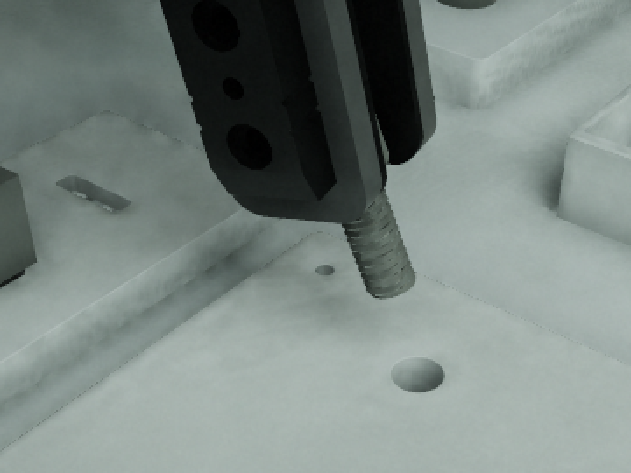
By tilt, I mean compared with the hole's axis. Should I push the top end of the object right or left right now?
Right
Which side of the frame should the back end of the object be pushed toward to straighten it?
Right
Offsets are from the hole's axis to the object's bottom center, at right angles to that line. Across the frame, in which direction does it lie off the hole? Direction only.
left
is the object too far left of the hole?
yes
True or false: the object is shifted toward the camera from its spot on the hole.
False
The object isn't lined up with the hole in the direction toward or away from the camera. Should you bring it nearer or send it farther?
Nearer
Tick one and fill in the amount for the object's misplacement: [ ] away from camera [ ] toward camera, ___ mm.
Away from camera, 1.4 mm
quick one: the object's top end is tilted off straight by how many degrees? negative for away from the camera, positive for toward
-7.6°
